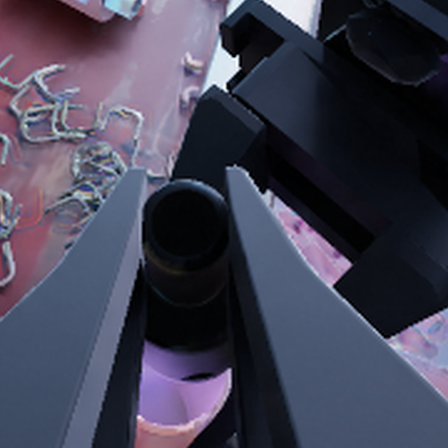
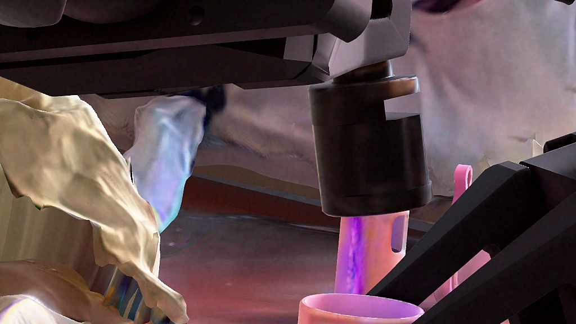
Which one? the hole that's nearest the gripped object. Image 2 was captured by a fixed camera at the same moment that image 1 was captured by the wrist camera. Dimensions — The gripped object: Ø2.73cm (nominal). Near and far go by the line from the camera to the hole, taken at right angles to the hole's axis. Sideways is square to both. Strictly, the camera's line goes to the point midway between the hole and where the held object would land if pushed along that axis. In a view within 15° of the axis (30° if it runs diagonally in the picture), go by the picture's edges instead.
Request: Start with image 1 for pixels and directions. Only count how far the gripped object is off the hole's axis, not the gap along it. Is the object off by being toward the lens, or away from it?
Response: Away from the lens, 2 mm.

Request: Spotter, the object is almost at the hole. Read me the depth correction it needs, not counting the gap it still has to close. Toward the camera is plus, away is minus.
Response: +2 mm

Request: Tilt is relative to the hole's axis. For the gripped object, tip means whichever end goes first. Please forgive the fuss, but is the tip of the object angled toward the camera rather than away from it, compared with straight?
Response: No

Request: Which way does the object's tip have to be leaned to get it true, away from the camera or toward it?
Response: Toward

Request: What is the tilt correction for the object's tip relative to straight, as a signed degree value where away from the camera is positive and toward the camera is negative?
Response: -10°

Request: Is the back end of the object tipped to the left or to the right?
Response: left

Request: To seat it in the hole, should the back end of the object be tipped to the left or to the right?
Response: right

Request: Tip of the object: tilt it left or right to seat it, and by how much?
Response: Left by 6°
